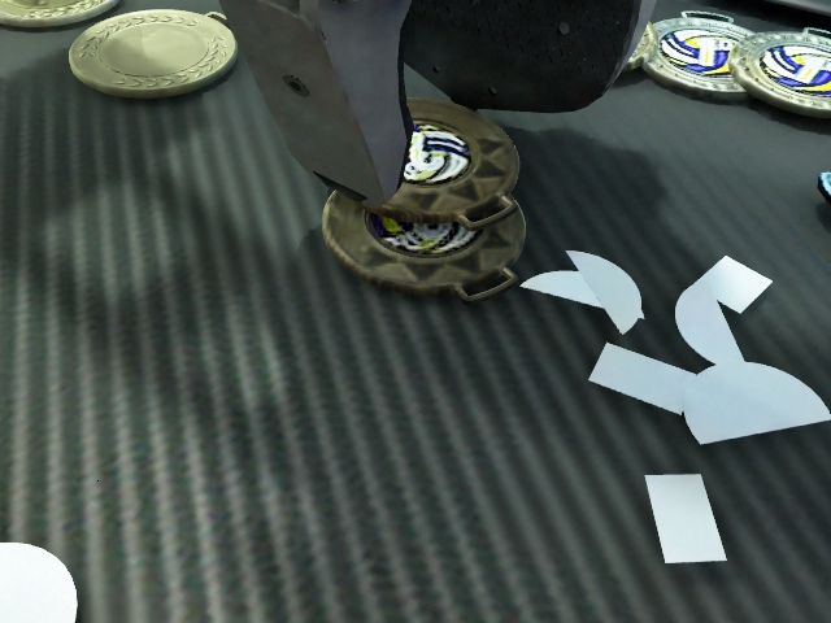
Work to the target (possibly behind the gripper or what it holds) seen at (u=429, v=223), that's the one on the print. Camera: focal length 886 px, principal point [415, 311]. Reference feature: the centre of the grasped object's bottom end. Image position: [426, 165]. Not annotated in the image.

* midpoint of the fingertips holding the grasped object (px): [407, 157]
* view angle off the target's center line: 51 degrees
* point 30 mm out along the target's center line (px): [440, 77]
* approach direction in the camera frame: [-0.04, 0.70, 0.71]
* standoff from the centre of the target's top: 3 mm
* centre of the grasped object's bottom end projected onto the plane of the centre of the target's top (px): [425, 178]

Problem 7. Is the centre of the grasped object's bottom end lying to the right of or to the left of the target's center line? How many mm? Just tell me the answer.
left, 1 mm

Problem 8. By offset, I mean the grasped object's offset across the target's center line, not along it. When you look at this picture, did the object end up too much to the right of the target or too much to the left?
left

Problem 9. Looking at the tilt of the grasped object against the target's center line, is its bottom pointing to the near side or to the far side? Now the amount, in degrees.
far side, 1 degree

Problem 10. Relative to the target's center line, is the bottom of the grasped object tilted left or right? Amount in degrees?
left, 2 degrees

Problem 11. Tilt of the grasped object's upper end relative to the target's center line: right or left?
right

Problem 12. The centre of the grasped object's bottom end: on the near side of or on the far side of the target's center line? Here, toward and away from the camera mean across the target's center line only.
far side

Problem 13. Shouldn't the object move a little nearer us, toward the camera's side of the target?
Yes
